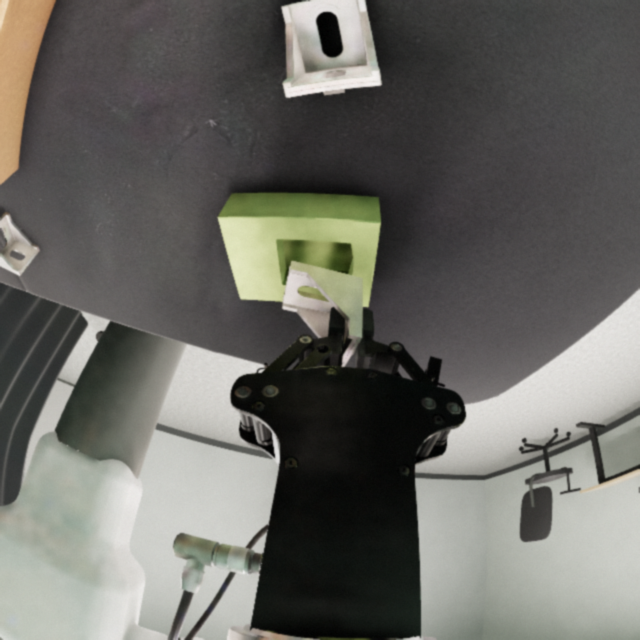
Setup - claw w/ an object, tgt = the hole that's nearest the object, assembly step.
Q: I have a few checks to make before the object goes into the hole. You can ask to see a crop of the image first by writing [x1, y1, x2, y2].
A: [230, 190, 380, 340]
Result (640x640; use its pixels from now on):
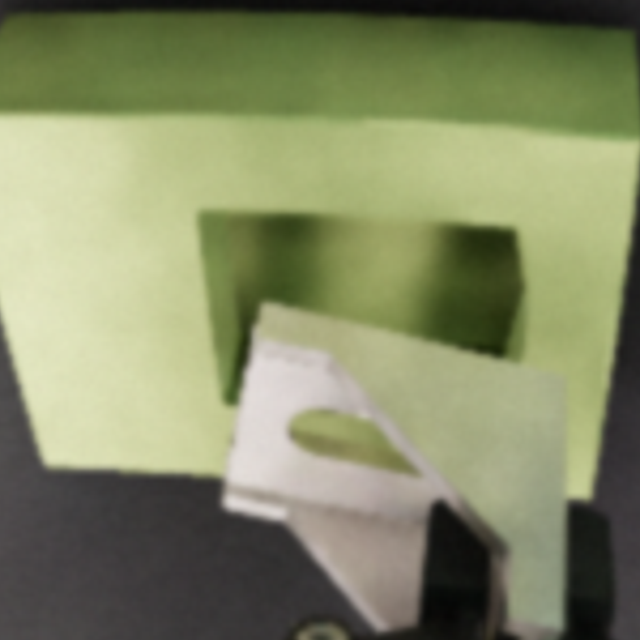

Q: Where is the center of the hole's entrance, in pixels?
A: (366, 321)

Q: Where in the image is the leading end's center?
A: (393, 413)

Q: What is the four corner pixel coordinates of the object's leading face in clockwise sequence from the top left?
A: (266, 364), (530, 423), (513, 460), (257, 403)

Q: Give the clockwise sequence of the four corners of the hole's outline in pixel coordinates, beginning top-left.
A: (194, 209), (535, 225), (518, 424), (222, 406)

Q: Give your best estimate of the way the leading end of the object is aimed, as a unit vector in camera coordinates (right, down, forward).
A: [0.10, -0.80, 0.59]

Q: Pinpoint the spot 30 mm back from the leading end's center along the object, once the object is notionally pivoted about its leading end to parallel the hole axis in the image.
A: (370, 593)

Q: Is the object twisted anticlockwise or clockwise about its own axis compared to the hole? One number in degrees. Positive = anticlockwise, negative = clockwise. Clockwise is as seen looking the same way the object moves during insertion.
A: -13

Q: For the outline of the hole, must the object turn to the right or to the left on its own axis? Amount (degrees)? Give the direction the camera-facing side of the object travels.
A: Left, 13°

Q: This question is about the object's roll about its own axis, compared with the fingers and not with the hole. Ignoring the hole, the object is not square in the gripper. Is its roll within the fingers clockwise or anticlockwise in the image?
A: Clockwise

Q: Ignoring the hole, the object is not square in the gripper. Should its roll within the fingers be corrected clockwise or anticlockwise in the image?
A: Anticlockwise

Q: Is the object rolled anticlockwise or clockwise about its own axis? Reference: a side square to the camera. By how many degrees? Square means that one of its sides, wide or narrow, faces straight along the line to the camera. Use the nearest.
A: Clockwise, 8°

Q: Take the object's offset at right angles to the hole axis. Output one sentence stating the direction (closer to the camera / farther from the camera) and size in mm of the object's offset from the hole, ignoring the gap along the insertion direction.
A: The object is 6.9 mm farther from the camera.

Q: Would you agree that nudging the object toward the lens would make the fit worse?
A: No

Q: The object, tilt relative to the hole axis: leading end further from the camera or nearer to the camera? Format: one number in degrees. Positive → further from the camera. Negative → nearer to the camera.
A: -1
